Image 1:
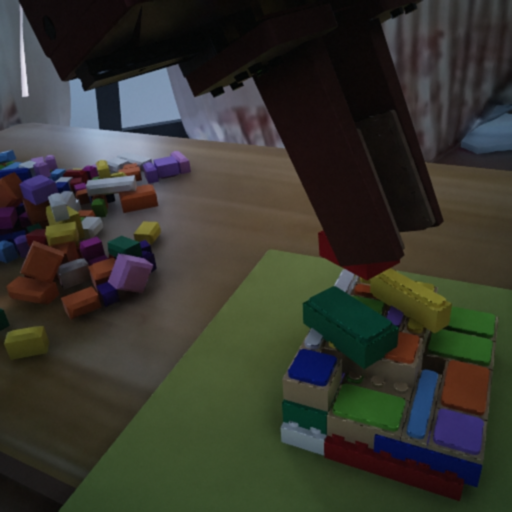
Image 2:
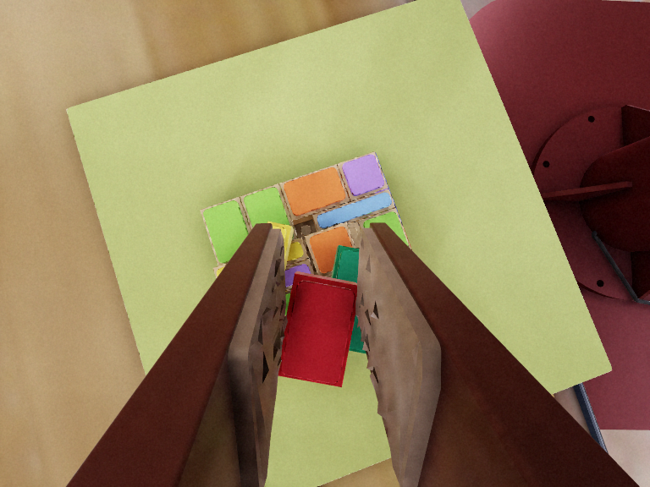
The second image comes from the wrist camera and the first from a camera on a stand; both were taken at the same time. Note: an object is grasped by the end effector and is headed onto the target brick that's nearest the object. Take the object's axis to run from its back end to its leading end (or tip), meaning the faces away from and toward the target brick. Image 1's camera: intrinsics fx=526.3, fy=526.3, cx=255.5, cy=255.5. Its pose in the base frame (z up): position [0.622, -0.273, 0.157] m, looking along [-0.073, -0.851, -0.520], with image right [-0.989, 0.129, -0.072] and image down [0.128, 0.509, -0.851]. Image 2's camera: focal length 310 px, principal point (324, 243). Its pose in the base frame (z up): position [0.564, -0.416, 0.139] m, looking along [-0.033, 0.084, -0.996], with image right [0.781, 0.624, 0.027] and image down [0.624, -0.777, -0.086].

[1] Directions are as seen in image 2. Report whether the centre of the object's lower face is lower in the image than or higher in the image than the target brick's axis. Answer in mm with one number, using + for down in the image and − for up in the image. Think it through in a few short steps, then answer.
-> Leading end at (317, 321), target brick at (354, 299)
Gap along the axis ≈ 13.7 mm
Pushed straight on, it lands at (317, 314)
Its miss has a component of 14.4 px down in the image
Scale that way ≈ 3.29 px/mm
Offset = 14.4 / 3.29 = 4.4 mm
Answer: 4.4

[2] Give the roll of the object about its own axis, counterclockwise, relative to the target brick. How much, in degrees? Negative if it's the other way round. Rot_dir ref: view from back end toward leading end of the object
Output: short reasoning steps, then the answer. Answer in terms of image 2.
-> Across its leading end, its midline runs from (288, 315) to (347, 326)
Matched to the target brick, that would run from (288, 315) to (347, 326)
So it's rolled about 0°
Answer: 0

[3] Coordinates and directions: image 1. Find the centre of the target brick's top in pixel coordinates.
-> (348, 310)

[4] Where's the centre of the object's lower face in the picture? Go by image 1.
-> (358, 259)

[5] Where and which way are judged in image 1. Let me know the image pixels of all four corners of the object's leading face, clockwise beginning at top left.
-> (319, 255), (351, 240), (399, 263), (366, 280)

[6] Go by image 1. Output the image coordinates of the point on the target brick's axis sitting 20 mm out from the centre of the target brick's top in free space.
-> (350, 261)

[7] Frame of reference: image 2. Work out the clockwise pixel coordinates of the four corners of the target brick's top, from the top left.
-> (341, 248), (384, 256), (368, 352), (323, 343)

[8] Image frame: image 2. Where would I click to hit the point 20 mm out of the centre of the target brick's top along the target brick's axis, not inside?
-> (364, 307)

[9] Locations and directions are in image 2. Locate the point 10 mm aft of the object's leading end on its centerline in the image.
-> (318, 330)

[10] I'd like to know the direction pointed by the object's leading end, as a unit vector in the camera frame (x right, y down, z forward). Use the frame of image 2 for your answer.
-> [-0.04, 0.03, 1.00]

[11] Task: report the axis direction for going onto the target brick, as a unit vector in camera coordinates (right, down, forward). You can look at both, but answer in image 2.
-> [-0.03, 0.09, 1.00]

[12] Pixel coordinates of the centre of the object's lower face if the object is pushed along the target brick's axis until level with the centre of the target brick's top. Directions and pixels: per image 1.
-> (357, 290)

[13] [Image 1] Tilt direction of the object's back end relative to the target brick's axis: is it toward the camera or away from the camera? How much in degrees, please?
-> away, 1°

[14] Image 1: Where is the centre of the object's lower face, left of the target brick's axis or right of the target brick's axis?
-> right

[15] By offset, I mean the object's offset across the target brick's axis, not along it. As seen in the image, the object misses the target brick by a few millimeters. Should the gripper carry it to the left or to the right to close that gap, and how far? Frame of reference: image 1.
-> To the left, 2.8 mm

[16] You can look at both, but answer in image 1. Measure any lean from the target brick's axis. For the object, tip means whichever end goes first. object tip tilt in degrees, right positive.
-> 3

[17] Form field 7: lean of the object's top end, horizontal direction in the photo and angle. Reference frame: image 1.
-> Left, 3°
